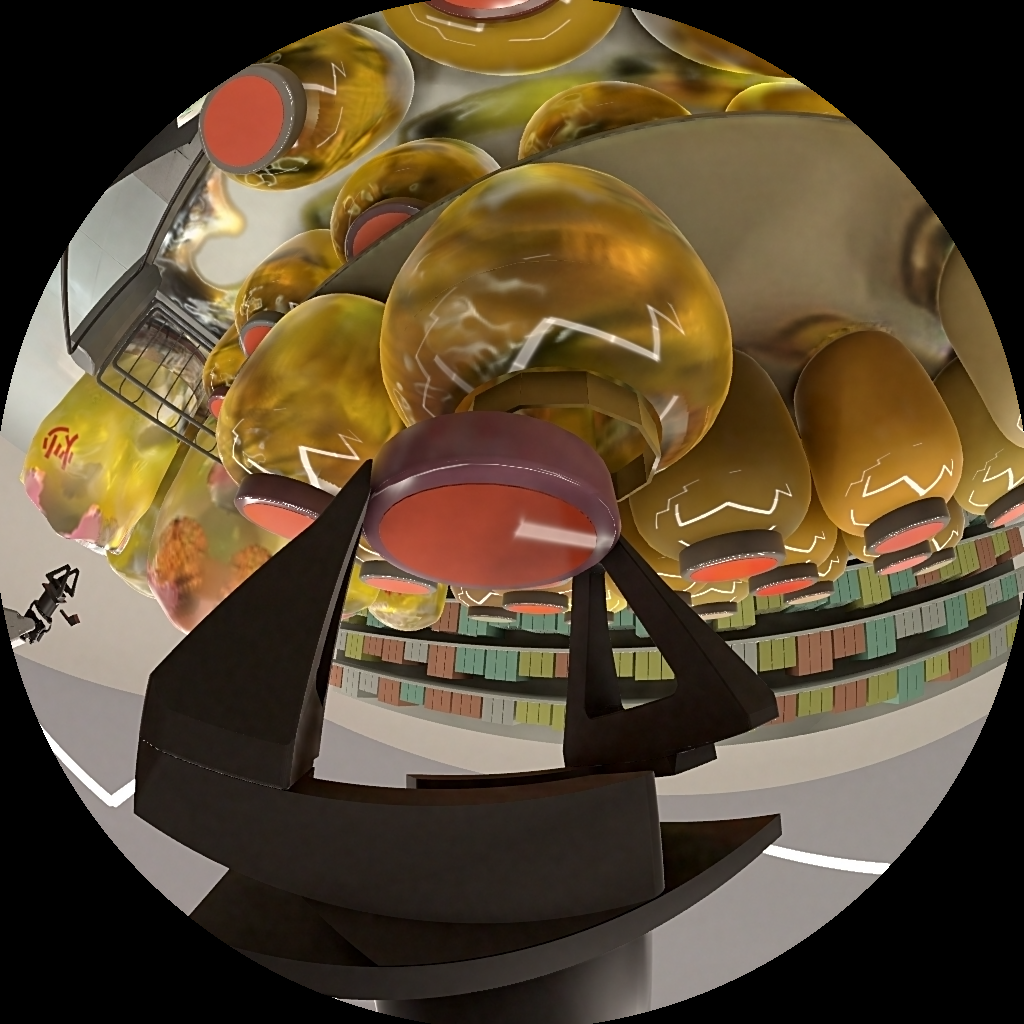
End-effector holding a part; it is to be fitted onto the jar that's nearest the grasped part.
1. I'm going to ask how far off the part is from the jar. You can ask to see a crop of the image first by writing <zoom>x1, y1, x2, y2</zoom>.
<zoom>320, 160, 820, 660</zoom>
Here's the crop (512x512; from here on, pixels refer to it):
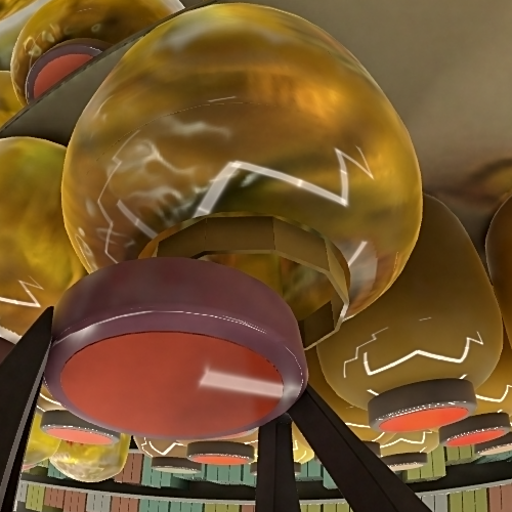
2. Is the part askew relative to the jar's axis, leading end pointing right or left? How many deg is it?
Left, 3.5°
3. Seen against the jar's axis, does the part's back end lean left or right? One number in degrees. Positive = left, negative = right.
-3.5
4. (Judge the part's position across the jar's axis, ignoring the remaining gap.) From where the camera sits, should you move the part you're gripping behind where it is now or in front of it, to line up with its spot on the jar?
In front
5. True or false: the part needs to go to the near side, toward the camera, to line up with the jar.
True
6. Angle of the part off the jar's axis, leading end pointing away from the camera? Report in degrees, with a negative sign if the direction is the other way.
8.2
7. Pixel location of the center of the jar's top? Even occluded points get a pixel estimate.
(244, 316)
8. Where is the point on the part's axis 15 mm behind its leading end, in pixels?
(171, 398)
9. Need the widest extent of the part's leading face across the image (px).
250 px
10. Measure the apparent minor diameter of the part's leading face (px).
146 px
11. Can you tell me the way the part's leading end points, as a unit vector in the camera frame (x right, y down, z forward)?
[0.00, -0.85, 0.53]
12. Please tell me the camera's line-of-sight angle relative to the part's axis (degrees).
56.8°
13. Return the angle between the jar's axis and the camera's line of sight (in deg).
59.2°
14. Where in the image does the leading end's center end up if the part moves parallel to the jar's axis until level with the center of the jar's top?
(177, 316)
